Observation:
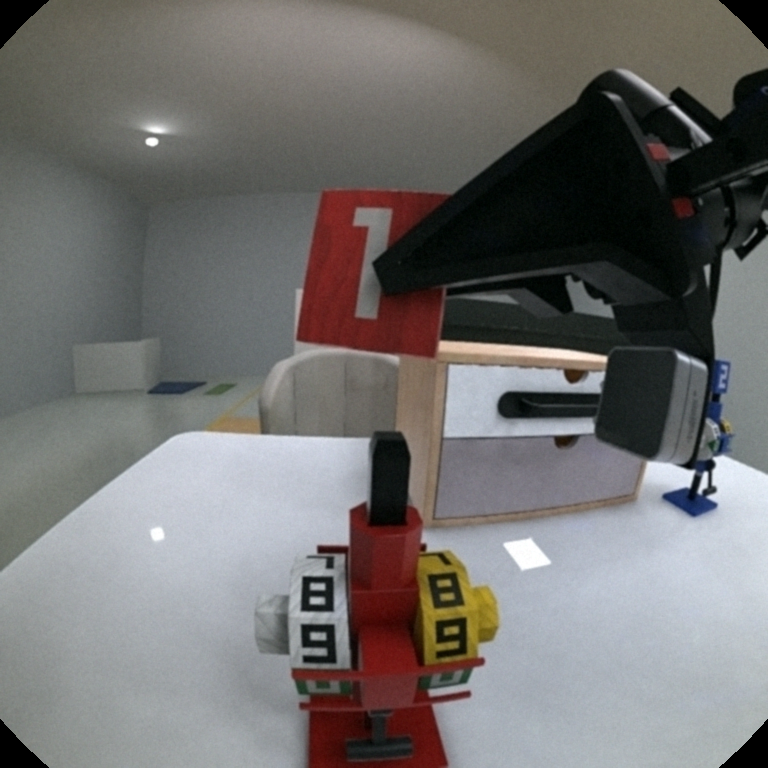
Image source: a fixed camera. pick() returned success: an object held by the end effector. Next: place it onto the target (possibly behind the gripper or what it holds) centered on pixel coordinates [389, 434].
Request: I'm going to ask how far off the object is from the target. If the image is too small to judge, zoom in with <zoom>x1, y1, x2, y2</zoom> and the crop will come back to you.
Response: <zoom>230, 250, 470, 490</zoom>
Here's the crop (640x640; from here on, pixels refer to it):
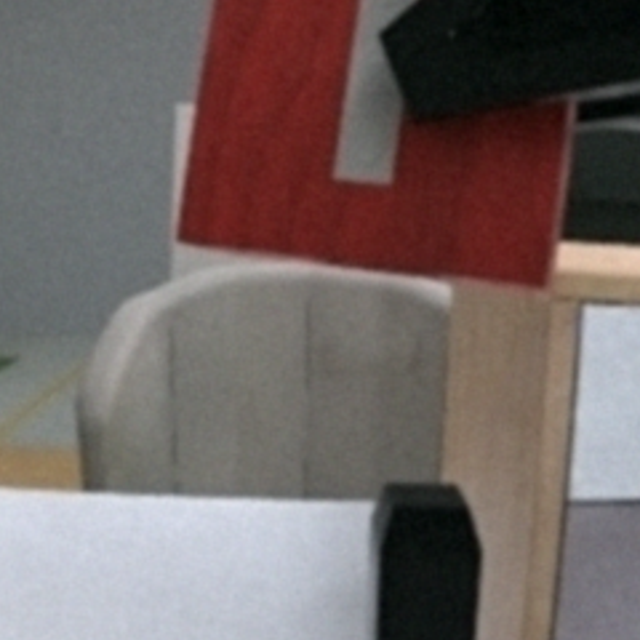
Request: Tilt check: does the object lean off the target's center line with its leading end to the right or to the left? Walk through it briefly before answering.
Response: Leading end at [371, 269]
20 mm back along its center line: [395, 95]
If it were straight, that would be at [378, 90]
The difference has a component of 16.2 px to the right
At about 8.93 px/mm, that's 16.2 / 8.93 = 1.8 mm
Its upper end leans asin(1.8 / 20) = 5° that way, so its leading end points to the left
Answer: left
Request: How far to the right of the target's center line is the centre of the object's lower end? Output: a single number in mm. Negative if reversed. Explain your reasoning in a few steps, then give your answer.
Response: Leading end at [371, 269], target at [425, 493]
Gap along the axis ≈ 25.7 mm
Pushed straight on, it lands at [363, 489]
Its miss has a component of 62.5 px to the left
Scale that way ≈ 8.58 px/mm
Offset = 62.5 / 8.58 = 7.3 mm
Answer: -7.3
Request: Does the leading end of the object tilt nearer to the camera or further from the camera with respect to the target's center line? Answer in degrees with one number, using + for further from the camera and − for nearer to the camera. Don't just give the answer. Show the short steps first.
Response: If it were straight, the object would be seen about 86° from end-on
It's seen about 92° from end-on
Its upper end leans 92 - 86 = 6° further from the camera, so its leading end points nearer to the camera
Answer: -6
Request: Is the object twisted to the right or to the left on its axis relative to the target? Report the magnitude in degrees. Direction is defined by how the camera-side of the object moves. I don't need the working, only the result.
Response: left, 13°
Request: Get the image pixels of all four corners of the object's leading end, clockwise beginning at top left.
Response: [173, 242], [546, 288], [552, 296], [236, 255]
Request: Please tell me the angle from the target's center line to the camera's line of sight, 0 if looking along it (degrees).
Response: 72°
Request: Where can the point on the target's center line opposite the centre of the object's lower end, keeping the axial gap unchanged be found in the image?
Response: [436, 272]
